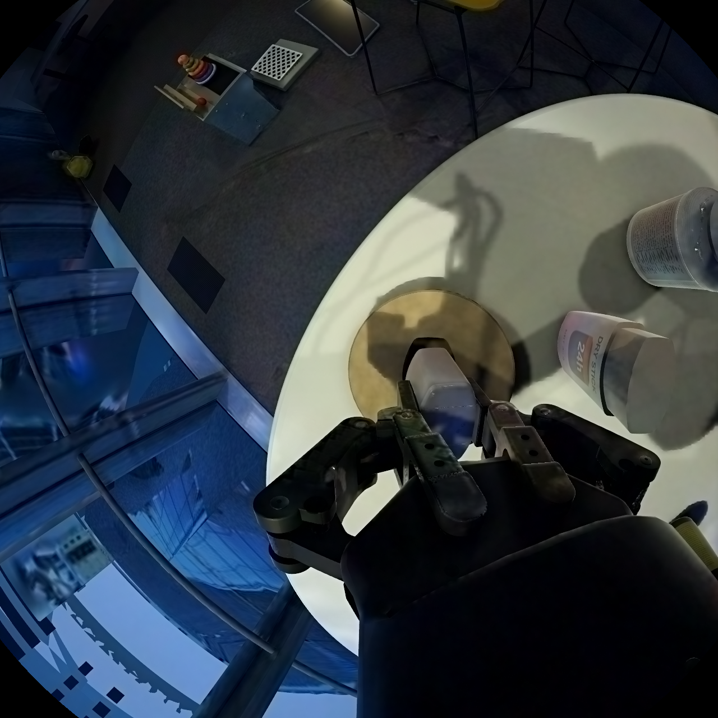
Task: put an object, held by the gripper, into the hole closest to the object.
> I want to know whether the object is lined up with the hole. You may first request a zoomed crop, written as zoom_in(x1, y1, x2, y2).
zoom_in(380, 300, 520, 440)
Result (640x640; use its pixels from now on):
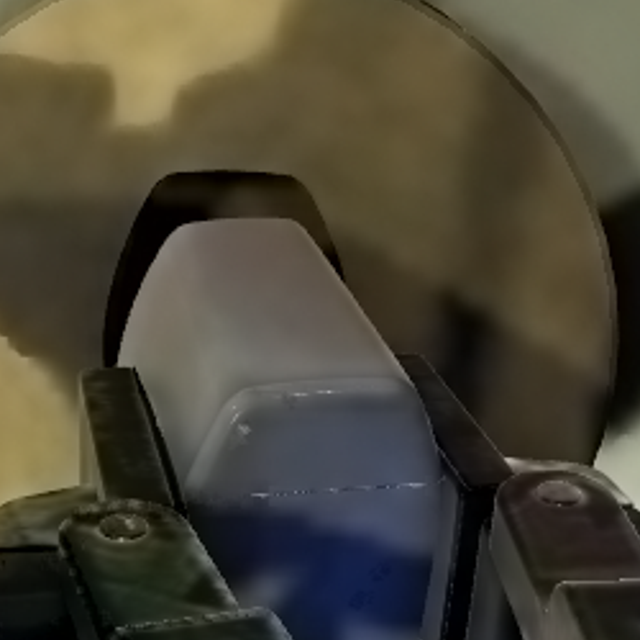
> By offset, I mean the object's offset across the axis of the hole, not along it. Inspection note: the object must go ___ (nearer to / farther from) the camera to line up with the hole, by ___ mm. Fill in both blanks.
Nearer to, 0.7 mm
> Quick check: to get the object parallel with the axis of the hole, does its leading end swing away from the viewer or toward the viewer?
Away
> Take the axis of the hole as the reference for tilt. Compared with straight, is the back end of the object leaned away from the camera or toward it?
Away from the camera
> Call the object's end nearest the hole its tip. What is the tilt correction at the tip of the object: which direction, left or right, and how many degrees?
Right, 19°
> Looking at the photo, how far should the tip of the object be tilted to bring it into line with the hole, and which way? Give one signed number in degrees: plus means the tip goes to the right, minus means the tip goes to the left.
19°
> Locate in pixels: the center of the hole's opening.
[227, 354]
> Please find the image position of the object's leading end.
[229, 385]
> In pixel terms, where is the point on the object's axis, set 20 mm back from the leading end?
[262, 471]
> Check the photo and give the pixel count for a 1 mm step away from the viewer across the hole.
7.3
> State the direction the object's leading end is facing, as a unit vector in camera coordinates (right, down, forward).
[0.01, -0.41, 0.91]
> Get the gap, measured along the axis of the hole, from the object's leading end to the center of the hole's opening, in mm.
9.9
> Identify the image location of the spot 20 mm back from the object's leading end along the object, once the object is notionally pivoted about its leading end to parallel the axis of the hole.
[212, 439]
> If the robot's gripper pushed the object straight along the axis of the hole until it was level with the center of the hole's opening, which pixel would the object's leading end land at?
[236, 362]
